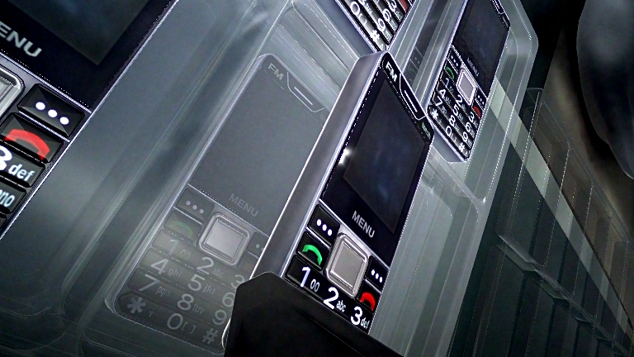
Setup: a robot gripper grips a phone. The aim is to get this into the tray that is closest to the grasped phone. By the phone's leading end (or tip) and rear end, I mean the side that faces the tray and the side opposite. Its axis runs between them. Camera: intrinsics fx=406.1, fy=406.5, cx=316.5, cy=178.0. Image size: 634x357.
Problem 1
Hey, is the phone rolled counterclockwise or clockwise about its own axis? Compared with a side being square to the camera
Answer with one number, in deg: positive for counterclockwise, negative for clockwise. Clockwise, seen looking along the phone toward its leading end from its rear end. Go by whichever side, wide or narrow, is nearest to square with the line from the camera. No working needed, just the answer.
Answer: -28

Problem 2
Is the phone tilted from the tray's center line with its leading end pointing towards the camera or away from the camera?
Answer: towards

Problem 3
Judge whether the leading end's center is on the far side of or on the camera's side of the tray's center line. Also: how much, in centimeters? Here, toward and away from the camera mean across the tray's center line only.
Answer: far side, 1.23 cm

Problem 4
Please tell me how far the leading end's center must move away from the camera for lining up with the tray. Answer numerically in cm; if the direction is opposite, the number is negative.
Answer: -1.23

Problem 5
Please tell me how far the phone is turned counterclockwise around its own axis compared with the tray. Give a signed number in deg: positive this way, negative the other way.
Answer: -1

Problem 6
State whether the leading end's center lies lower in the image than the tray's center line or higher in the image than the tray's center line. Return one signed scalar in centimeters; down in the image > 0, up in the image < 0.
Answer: 0.11

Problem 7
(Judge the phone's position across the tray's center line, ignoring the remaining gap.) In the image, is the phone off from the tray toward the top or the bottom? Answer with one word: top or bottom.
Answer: bottom
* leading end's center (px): (335, 212)
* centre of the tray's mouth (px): (289, 206)
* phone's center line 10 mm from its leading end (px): (357, 214)
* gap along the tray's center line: 1.26 cm
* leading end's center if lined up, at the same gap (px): (310, 207)
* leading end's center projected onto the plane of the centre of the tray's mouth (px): (313, 210)
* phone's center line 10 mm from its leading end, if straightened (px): (354, 214)
